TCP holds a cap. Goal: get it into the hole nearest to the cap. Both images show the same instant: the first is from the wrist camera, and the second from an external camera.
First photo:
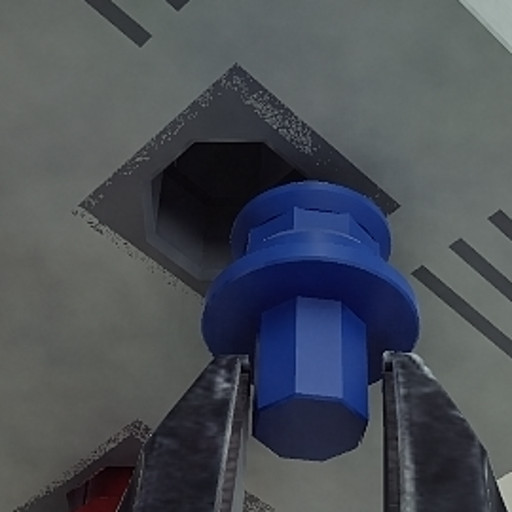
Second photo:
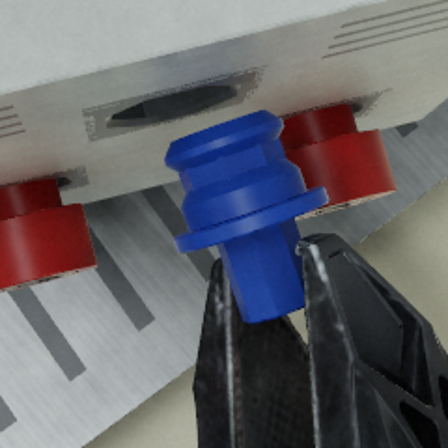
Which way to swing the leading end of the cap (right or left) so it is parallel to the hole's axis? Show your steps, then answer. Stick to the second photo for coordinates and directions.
Leading end at (217, 126)
20 mm back along its center line: (264, 257)
If it were straight, that would be at (254, 261)
The difference has a component of 11.0 px right
At about 7.03 px/mm, that's 11.0 / 7.03 = 1.6 mm
Its tail end leans asin(1.6 / 20) = 5° that way, so its leading end points left
So: right
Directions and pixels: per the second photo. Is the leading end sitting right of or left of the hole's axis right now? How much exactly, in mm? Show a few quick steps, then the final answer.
Leading end at (217, 126), hole at (171, 105)
Gap along the axis ≈ 6.1 mm
Pushed straight in, it lands at (207, 86)
Its miss has a component of 39.5 px right
Scale that way ≈ 6.75 px/mm
Offset = 39.5 / 6.75 = 5.9 mm
So: right, 5.9 mm
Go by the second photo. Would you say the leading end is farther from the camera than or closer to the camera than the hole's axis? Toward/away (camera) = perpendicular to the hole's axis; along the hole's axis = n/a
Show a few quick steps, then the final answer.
The second photo: leading end at (217, 126), hole at (171, 105)
The first photo: leading end at (310, 227), hole at (230, 210)
Let g be the gap along the axis, d the offset away from the second photo's camera, and s the offset to the right in the second photo
s ≈ 5.9 mm
In the second photo it looks 4.6 mm out along the axis: 0.98 g + 0.18 d = 4.6
In the first photo it looks 9.2 mm across the axis (right is positive): -0.59 d + 0.81 s = 9.2
Solving: g = 6.1 mm, d = -7.5 mm
So: closer
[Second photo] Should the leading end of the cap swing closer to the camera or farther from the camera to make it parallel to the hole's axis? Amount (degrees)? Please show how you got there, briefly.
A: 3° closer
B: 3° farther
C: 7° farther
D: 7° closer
If it were straight, the cap would be seen about 81° from end-on
It's seen about 88° from end-on
Its tail end leans 88 - 81 = 7° farther from the camera, so its leading end points closer to the camera
So: C
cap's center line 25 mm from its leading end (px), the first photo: (309, 405)
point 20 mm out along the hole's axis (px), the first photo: (223, 322)
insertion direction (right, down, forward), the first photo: [0.01, -0.64, 0.77]
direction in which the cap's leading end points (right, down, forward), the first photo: [0.03, -0.74, 0.67]
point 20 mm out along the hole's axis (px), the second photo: (204, 233)
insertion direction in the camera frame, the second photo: [-0.25, -0.95, 0.19]
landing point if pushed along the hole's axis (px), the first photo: (310, 196)
